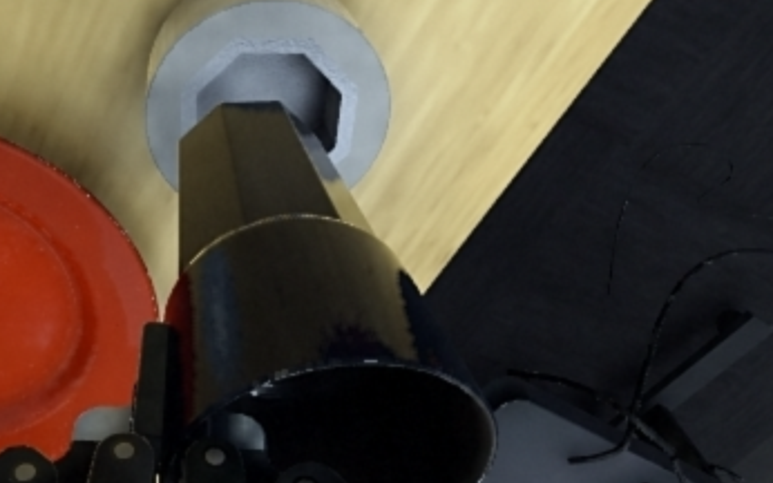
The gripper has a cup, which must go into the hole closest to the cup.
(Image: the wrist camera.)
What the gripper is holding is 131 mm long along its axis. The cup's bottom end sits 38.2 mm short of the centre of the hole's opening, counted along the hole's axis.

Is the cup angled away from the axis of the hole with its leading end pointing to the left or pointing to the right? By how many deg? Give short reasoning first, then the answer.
Leading end at (246, 160)
50 mm back along its center line: (268, 247)
If it were straight, that would be at (260, 236)
The difference has a component of 6.1 px to the right
At about 3.18 px/mm, that's 6.1 / 3.18 = 1.9 mm
Its tail end leans asin(1.9 / 50) = 2° that way, so its leading end points to the left
So: left, 2 deg
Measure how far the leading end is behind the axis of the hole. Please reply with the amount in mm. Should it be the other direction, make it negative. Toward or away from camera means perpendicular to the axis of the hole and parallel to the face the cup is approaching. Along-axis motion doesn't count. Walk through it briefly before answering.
Leading end at (246, 160), hole at (268, 121)
Gap along the axis ≈ 38.2 mm
Pushed straight in, it lands at (238, 118)
Its miss has a component of 10.0 px toward the viewer
Scale that way ≈ 2.15 px/mm
Offset = 10.0 / 2.15 = 4.7 mm
So: -4.7
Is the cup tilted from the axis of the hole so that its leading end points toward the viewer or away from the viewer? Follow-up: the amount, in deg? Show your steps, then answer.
Leading end at (246, 160)
50 mm back along its center line: (268, 247)
If it were straight, that would be at (260, 236)
The difference has a component of 12.8 px away from the viewer
At about 2.61 px/mm, that's 12.8 / 2.61 = 4.9 mm
Its tail end leans asin(4.9 / 50) = 6° that way, so its leading end points toward the viewer
So: toward, 6 deg
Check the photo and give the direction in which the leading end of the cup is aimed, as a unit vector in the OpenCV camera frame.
[-0.10, -0.57, 0.82]
